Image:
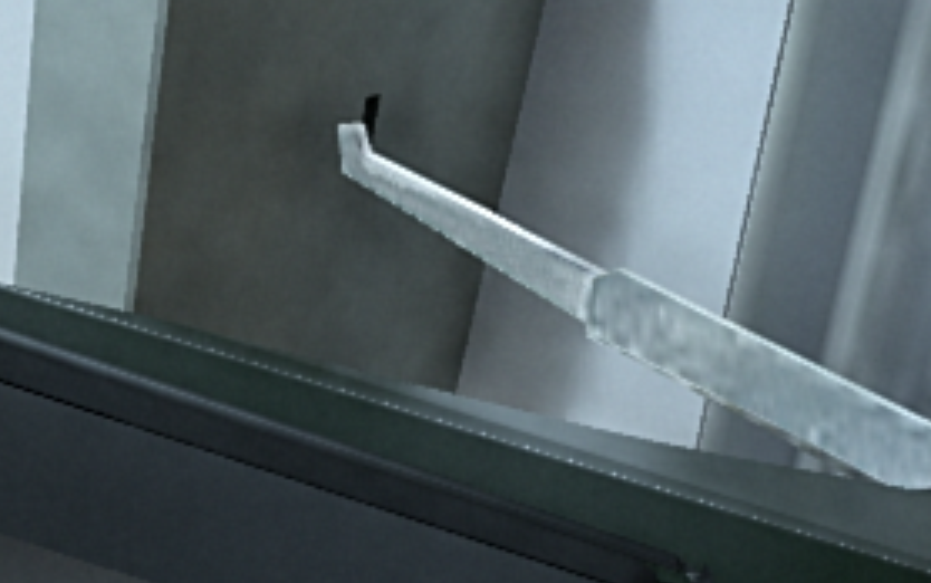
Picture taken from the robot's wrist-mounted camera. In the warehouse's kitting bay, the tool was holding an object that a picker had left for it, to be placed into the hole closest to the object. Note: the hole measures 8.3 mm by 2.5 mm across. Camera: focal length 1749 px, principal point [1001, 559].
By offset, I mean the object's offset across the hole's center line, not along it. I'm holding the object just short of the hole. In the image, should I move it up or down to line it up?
up
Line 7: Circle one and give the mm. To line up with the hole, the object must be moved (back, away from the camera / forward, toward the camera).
Back, away from the camera, 6.9 mm
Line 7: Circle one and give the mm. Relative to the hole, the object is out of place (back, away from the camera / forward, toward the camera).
Forward, toward the camera, 6.9 mm
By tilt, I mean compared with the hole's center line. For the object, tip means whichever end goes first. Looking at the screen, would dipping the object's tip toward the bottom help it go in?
No
